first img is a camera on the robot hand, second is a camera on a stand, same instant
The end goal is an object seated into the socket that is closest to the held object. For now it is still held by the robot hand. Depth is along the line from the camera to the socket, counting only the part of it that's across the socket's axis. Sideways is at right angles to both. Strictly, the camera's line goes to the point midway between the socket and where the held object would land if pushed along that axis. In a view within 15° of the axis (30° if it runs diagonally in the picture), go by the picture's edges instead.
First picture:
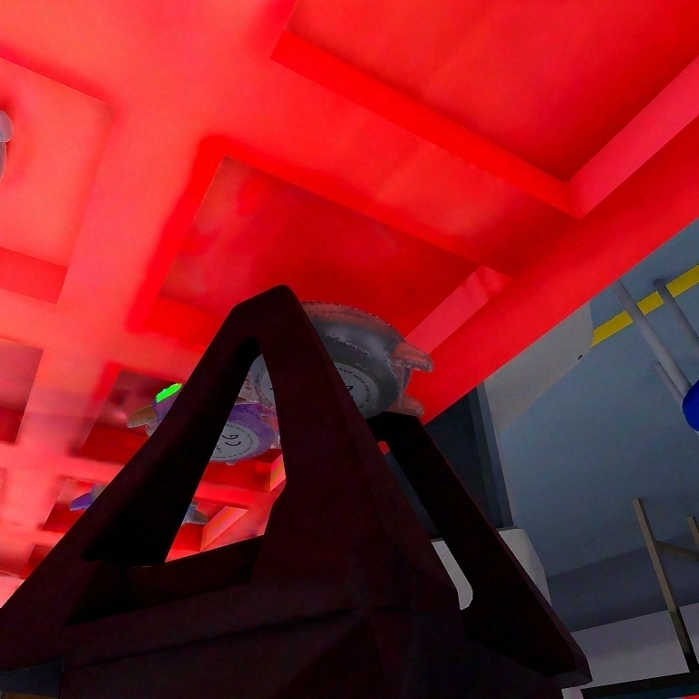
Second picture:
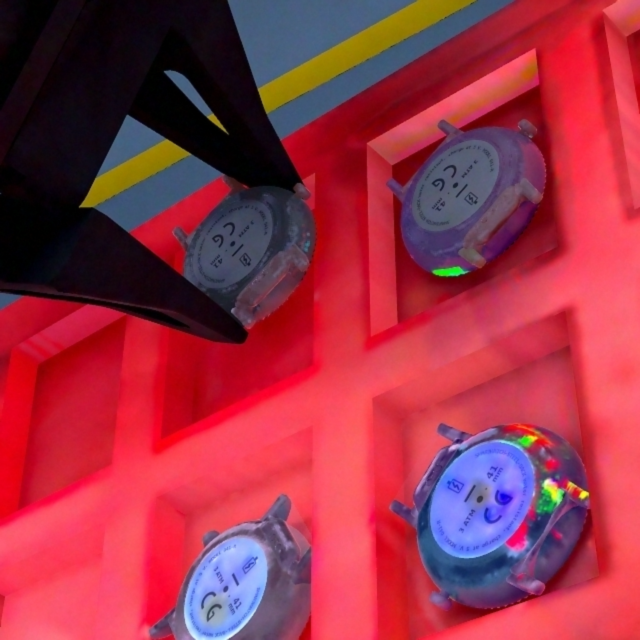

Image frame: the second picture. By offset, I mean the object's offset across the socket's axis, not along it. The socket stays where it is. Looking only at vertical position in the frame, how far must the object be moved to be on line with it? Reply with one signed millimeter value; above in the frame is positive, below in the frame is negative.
-12.3 mm

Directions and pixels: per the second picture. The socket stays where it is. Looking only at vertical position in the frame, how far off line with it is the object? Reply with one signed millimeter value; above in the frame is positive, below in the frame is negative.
+12.3 mm

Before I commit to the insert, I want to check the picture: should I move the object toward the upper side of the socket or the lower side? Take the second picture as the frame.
Move it toward the lower side in the picture.

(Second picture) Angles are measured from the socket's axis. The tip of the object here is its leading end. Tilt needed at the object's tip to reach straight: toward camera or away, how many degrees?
Toward, 6.3°

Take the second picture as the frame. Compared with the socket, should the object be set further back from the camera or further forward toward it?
Further back

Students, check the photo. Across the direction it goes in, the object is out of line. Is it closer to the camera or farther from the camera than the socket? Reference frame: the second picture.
Closer
